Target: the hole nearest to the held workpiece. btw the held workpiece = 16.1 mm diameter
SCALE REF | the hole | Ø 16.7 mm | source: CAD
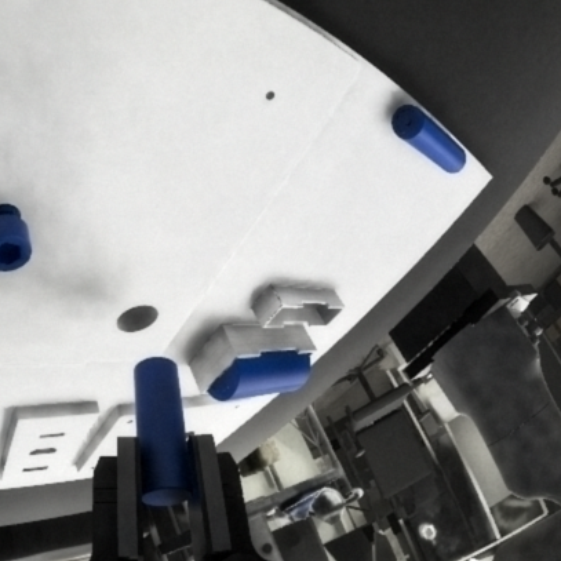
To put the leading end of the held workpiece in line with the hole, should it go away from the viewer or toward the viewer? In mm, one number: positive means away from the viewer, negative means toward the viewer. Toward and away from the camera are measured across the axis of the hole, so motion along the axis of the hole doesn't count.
0

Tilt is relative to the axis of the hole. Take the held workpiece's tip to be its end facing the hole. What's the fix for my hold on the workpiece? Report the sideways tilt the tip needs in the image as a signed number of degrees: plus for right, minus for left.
-12°

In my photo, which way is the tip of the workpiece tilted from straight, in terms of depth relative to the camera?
Away from the camera
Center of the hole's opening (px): x=137, y=319
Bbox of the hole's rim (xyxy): [116, 305, 157, 332]
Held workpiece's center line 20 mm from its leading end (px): x=159, y=416
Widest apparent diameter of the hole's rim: 43 px
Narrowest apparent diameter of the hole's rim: 23 px
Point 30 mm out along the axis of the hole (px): x=161, y=385
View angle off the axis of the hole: 57°
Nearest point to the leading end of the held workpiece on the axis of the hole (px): x=155, y=369
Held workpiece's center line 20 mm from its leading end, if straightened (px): x=173, y=418
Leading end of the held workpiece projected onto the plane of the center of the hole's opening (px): x=137, y=319
